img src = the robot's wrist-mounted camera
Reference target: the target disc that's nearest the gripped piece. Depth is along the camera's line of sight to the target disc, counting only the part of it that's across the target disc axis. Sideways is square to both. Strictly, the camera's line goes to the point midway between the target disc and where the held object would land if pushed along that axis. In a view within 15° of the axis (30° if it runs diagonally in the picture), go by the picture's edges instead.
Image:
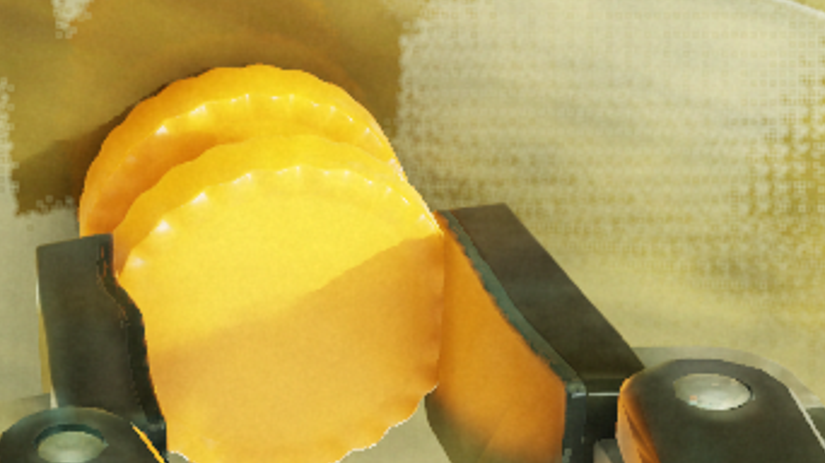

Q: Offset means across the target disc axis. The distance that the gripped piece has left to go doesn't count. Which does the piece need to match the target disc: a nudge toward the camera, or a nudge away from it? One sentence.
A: It needs a nudge away from the camera.
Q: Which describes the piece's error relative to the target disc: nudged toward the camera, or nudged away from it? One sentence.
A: It's nudged toward the camera.
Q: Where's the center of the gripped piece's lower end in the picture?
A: x=267, y=290
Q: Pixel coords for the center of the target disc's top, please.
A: x=250, y=244
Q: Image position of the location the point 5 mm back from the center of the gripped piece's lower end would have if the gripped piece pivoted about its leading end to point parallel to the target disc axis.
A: x=278, y=319
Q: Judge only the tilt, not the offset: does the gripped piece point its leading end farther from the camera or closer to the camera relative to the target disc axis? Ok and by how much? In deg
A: Farther, 1 degree
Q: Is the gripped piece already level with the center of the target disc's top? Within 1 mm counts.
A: No
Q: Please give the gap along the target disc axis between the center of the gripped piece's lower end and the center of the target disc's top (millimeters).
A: 11.1 mm
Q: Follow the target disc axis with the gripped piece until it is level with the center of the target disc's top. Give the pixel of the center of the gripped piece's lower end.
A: x=246, y=229
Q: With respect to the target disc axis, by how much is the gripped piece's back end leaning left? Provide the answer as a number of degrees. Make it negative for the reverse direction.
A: -1
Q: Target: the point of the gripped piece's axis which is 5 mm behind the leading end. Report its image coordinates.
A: x=278, y=318
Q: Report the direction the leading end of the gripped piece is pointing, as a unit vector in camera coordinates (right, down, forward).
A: [-0.05, -0.49, 0.87]
